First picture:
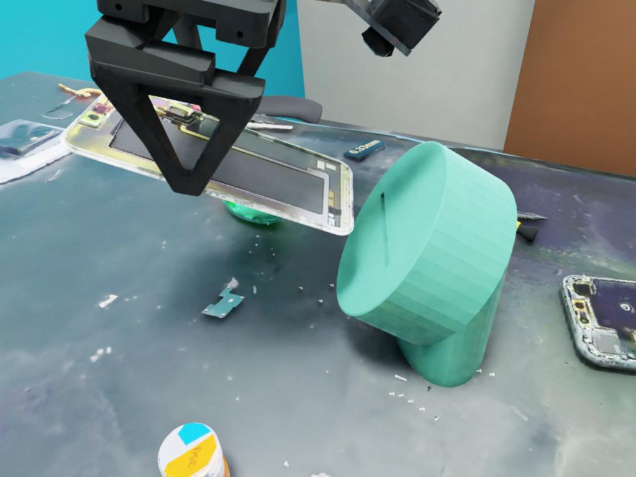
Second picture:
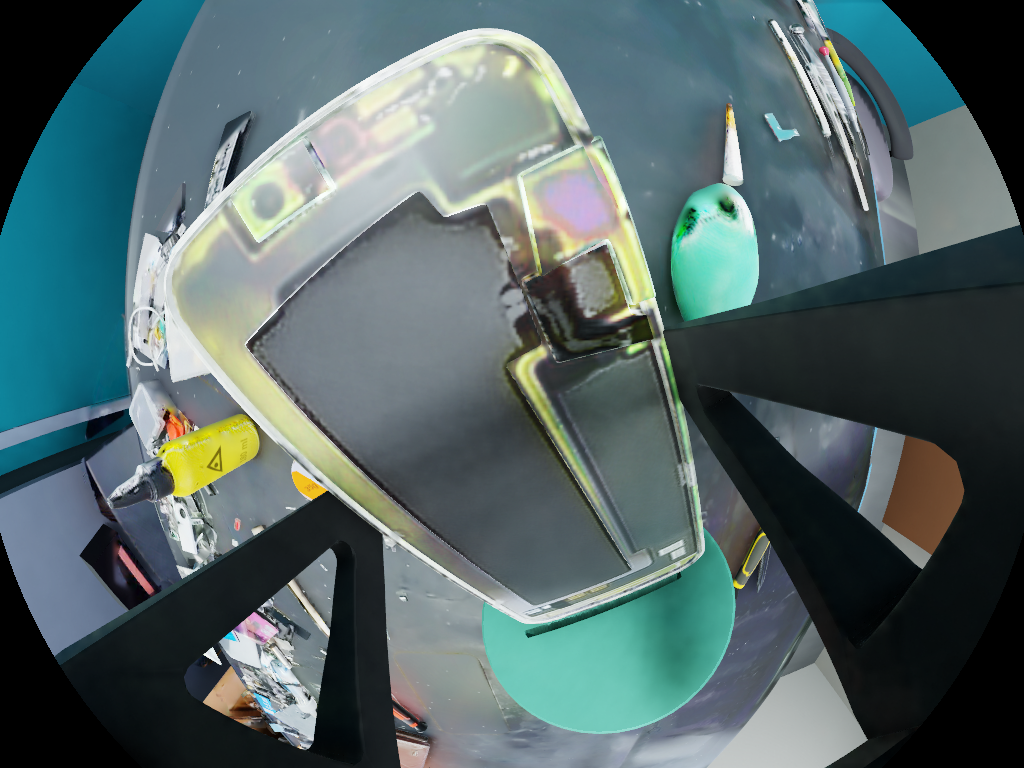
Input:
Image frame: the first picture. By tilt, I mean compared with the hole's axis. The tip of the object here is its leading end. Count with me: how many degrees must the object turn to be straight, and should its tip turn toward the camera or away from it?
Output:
2 degrees, away from the camera.
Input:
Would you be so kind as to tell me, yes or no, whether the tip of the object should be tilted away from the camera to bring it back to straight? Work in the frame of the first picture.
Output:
Yes
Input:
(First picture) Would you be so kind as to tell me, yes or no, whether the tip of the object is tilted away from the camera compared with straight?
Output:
No
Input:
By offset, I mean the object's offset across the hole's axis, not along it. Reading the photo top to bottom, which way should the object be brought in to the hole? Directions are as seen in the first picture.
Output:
Toward the bottom
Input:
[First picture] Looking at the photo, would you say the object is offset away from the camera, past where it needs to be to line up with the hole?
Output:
Yes
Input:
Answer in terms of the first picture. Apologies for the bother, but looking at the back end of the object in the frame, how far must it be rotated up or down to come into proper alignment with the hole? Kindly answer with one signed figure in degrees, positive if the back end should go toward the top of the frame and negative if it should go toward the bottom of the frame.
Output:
+8°
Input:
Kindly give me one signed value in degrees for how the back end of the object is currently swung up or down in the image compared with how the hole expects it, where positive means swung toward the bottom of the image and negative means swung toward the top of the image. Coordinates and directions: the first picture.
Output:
+8°
